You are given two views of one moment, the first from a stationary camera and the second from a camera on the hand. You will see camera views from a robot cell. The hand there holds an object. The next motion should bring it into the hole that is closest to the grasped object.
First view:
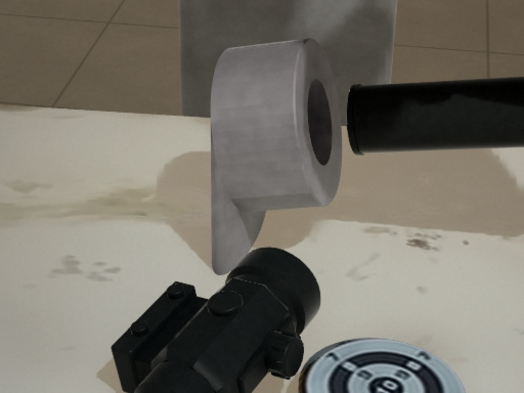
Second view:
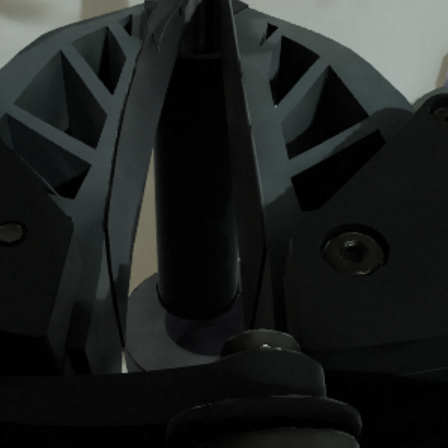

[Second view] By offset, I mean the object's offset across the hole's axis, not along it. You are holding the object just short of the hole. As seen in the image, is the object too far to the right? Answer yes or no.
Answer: No

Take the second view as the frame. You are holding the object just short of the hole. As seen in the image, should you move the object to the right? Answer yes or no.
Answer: Yes

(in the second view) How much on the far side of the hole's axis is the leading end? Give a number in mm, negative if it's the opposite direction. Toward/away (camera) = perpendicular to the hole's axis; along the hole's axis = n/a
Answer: 3

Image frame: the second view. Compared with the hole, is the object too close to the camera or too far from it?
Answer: Too far

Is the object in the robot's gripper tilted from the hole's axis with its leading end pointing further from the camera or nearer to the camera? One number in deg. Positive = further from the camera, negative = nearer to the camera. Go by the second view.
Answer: -2.4
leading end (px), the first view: (354, 119)
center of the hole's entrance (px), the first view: (320, 122)
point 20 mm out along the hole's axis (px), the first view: (380, 116)
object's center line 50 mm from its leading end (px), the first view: (510, 112)
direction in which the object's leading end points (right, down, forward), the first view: [-0.95, 0.03, 0.32]
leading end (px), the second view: (197, 292)
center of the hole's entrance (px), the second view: (213, 319)
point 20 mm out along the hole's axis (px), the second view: (213, 277)
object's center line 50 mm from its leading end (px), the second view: (199, 156)
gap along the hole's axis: 10 mm
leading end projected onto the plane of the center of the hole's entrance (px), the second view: (198, 313)
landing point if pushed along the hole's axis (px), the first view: (324, 122)
